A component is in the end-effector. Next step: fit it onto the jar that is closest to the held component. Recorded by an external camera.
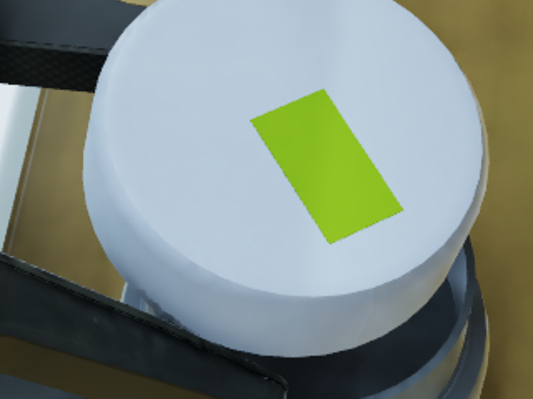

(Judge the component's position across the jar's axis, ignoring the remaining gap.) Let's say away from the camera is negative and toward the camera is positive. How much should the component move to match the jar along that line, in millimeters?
+3.3 mm

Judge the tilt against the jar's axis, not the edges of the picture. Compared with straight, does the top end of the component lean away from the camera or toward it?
toward

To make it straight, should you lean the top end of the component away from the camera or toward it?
away

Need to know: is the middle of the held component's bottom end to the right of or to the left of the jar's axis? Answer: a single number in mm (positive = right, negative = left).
-5.3

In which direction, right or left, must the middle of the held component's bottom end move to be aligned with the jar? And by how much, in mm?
right, 5.3 mm

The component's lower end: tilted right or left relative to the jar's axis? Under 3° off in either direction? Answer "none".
left
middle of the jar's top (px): [311, 264]
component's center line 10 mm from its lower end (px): [290, 141]
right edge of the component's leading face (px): [464, 213]
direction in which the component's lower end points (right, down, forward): [-0.17, 0.52, 0.83]
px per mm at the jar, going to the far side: 6.9
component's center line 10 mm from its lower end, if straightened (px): [280, 135]
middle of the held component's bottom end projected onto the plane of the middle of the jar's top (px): [271, 238]
